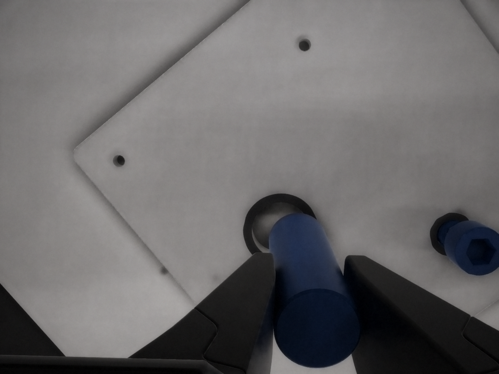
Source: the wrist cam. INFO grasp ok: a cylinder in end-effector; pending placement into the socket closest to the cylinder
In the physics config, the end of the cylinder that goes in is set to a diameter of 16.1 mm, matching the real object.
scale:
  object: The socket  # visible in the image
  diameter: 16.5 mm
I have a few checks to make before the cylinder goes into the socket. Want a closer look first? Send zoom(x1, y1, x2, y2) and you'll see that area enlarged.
zoom(220, 200, 390, 370)
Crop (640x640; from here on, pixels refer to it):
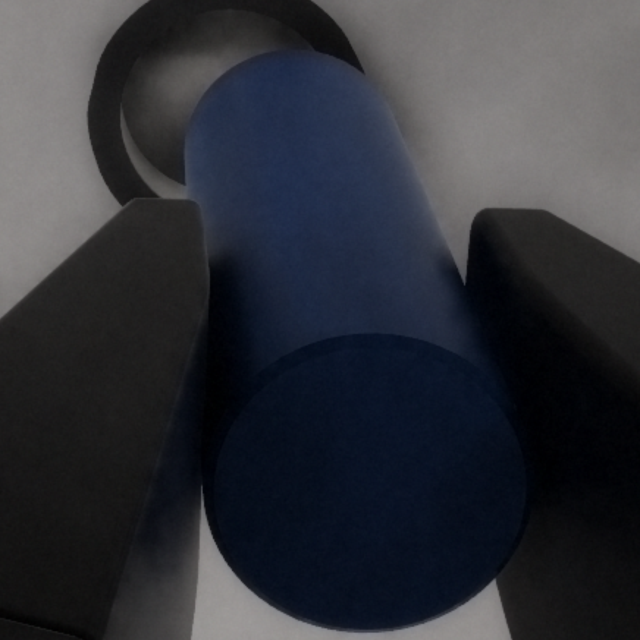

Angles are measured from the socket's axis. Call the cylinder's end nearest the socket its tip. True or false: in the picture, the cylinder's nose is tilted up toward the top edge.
True

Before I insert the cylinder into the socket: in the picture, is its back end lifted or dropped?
Dropped

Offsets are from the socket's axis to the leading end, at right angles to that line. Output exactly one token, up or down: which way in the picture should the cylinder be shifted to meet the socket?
up

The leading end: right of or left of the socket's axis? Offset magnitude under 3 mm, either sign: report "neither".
Right

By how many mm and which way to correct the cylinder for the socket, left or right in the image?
4.5 mm left
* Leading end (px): [291, 149]
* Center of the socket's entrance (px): [228, 116]
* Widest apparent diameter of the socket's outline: 217 px
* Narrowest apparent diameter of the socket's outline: 210 px
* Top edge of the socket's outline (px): [229, 8]
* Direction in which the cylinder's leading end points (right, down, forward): [0.01, -0.22, 0.98]
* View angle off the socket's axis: 13°
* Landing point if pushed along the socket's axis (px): [287, 137]
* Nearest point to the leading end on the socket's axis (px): [230, 128]
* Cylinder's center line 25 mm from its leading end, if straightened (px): [322, 250]
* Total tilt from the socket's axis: 5°
